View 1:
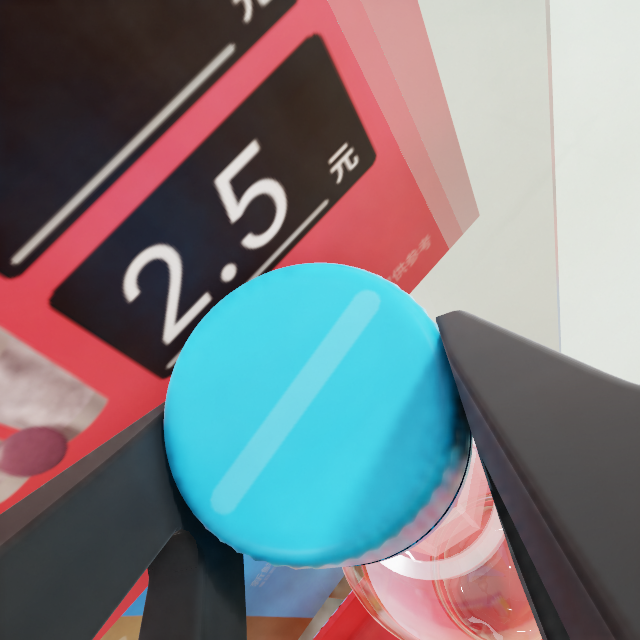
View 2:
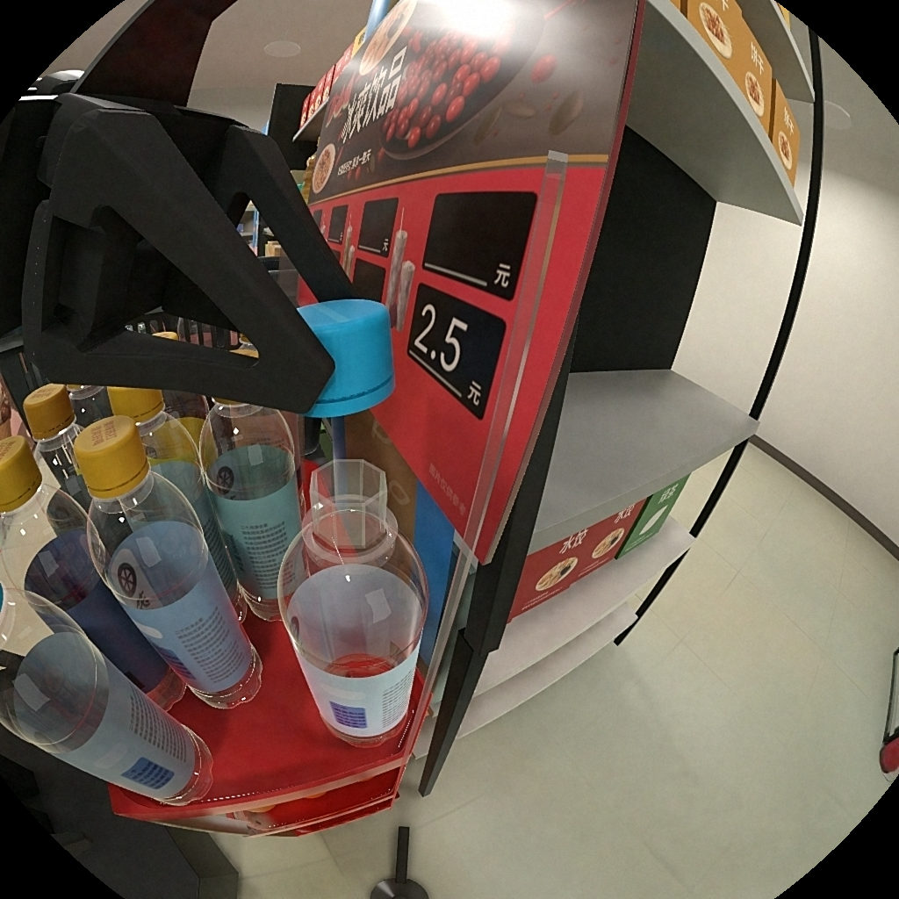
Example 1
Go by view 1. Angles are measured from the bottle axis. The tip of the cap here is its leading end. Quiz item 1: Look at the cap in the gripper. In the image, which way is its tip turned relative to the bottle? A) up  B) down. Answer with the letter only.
A

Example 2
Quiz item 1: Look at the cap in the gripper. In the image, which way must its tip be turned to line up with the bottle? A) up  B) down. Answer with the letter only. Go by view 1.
B

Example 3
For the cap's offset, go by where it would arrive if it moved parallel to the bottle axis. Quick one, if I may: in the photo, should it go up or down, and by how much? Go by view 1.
Up, 3 mm

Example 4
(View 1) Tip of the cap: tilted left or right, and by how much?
Left by 5°

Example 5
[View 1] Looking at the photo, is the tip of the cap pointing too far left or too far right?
It's pointing too far left.

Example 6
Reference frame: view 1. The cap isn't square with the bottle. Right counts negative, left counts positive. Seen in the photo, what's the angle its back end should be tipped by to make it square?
5°
